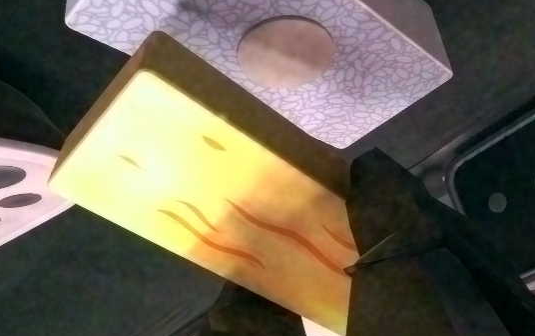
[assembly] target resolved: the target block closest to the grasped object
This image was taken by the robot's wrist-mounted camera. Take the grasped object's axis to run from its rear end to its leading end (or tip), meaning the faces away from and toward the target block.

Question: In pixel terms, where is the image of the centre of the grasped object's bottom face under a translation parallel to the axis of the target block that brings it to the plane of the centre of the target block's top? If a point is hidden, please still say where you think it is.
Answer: [288, 71]
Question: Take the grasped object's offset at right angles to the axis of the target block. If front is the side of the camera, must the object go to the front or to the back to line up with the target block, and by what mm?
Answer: To the front, 4.1 mm.
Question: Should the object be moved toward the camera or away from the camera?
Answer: toward the camera
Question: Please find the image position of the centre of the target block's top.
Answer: [286, 56]
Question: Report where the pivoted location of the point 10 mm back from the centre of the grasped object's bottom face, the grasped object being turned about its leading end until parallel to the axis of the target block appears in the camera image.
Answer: [318, 266]
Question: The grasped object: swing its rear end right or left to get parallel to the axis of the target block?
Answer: Right
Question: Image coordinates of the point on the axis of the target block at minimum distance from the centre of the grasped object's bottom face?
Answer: [308, 200]
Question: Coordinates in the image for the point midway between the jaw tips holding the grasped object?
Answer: [328, 225]
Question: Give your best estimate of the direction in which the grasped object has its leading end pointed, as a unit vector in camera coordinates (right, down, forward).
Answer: [-0.07, -0.66, 0.75]
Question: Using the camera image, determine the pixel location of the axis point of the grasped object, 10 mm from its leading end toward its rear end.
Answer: [311, 256]
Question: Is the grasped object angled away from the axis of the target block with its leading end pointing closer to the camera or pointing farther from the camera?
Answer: Farther
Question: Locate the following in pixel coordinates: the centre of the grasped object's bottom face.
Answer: [309, 211]
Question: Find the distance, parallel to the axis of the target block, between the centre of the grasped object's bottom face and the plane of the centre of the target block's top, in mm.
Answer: 31.9 mm
